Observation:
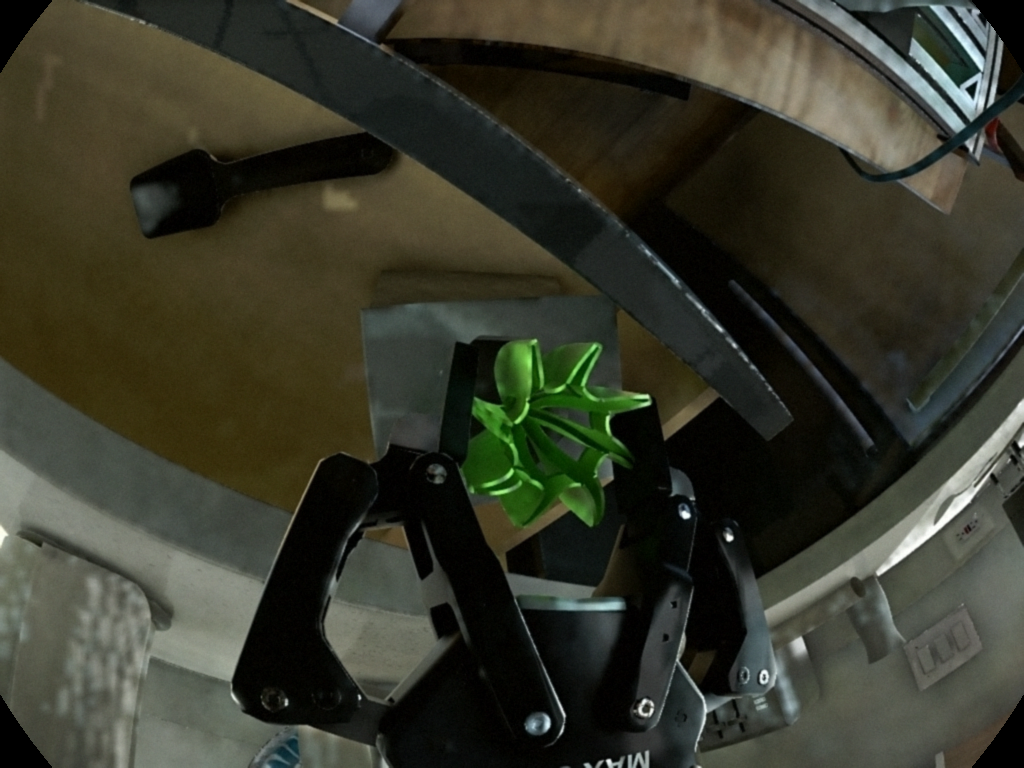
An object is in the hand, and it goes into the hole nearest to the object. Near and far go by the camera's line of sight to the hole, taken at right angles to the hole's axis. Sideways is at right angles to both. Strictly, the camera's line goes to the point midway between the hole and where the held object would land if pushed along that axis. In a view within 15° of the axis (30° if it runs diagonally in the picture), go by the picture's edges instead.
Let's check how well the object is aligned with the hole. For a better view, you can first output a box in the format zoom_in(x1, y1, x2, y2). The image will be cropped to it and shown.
zoom_in(360, 270, 650, 560)
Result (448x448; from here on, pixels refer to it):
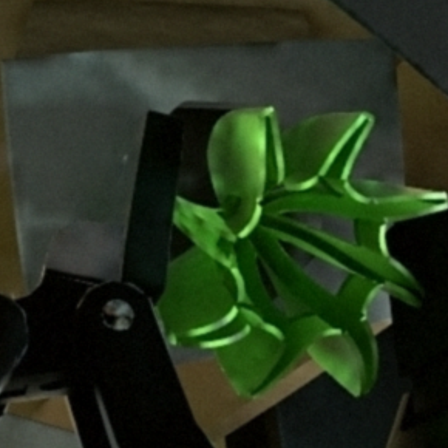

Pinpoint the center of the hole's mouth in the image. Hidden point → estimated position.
(224, 210)

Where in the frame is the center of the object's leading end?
(238, 217)

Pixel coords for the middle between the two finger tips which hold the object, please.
(293, 165)

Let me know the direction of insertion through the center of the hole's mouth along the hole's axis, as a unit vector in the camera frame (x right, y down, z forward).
[-0.31, -0.05, 0.95]

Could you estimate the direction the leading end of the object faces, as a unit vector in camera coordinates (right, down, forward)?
[-0.30, -0.12, 0.95]

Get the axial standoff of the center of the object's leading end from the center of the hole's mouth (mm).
5.2

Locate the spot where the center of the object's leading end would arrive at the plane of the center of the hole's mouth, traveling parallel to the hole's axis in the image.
(231, 215)

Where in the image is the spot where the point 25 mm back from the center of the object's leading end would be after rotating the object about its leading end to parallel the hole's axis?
(274, 231)

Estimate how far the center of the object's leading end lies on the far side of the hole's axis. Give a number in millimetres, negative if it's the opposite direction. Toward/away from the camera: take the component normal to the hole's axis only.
2.4

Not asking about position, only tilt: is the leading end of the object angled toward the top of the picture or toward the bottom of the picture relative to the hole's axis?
Up
